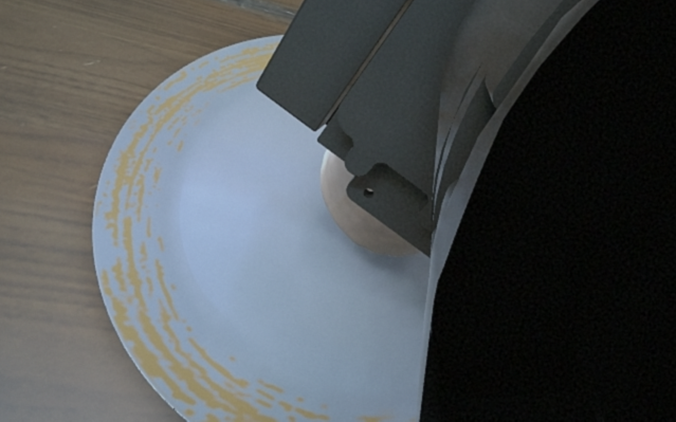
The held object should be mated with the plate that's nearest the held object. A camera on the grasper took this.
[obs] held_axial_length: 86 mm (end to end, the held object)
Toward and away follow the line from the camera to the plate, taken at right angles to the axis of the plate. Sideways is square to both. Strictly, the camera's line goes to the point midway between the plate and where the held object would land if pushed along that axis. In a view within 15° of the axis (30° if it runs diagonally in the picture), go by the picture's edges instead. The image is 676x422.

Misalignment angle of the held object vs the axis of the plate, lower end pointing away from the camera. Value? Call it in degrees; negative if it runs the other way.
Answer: +3
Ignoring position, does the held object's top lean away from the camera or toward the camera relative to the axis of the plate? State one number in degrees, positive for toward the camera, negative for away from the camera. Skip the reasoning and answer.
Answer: +3
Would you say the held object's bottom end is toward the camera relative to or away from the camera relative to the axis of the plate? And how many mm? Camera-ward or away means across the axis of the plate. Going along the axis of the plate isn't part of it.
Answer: toward, 7.4 mm
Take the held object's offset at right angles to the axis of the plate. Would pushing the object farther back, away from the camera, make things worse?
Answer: No
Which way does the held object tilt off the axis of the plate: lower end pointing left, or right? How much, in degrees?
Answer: left, 11 deg
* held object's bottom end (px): [385, 188]
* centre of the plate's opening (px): [365, 188]
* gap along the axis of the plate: 19.0 mm
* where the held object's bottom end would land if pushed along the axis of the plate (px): [374, 206]
